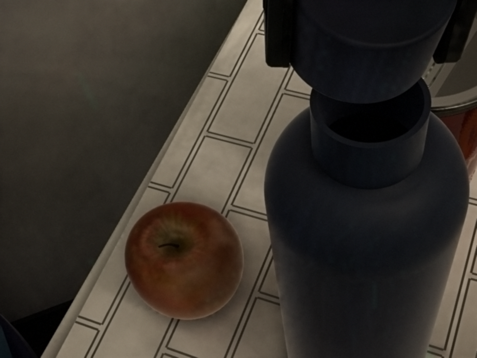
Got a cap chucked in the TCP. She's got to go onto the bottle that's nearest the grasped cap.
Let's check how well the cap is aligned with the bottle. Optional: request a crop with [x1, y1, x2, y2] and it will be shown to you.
[180, 0, 460, 280]
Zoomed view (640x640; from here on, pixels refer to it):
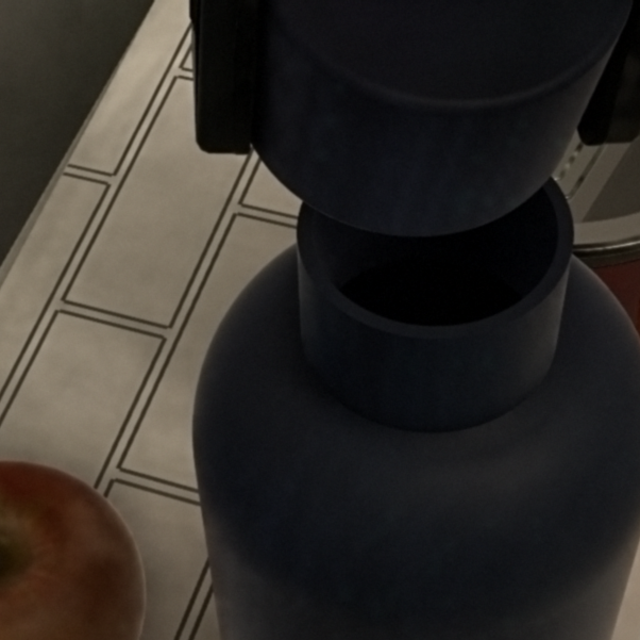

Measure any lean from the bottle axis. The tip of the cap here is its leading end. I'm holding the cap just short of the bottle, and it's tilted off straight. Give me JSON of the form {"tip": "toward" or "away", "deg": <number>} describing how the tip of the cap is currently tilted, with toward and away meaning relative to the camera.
{"tip": "away", "deg": 10.2}

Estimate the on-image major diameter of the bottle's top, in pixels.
278 px

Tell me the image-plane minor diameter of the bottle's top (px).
211 px

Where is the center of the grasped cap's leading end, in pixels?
(403, 90)

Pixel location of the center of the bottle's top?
(433, 228)

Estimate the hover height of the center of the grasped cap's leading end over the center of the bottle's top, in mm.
21.2 mm

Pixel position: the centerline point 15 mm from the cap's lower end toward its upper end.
(424, 17)

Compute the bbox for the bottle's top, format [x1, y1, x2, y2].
[295, 126, 574, 338]

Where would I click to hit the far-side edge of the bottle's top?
(437, 126)

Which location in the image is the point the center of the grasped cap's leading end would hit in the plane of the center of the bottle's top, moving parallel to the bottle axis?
(400, 202)

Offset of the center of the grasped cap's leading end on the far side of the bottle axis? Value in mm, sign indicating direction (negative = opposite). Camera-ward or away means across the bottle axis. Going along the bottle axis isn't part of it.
4.3

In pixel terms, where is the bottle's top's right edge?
(575, 232)

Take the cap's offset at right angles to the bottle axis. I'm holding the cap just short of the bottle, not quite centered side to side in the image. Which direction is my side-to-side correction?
Rightward.

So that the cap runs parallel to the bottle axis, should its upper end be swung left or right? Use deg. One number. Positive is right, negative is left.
-8.2

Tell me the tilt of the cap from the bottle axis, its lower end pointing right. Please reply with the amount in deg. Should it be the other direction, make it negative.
-8.2

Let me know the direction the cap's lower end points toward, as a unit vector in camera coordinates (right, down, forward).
[-0.01, 0.39, 0.92]
